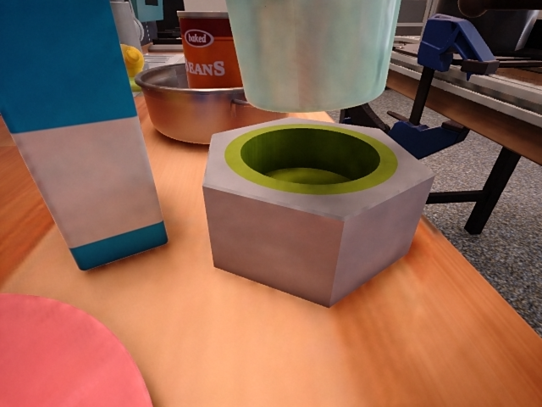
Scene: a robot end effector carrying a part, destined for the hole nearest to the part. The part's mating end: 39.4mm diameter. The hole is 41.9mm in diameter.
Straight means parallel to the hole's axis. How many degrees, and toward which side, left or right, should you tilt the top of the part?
6 degrees, right

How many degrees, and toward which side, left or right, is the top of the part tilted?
6 degrees, left
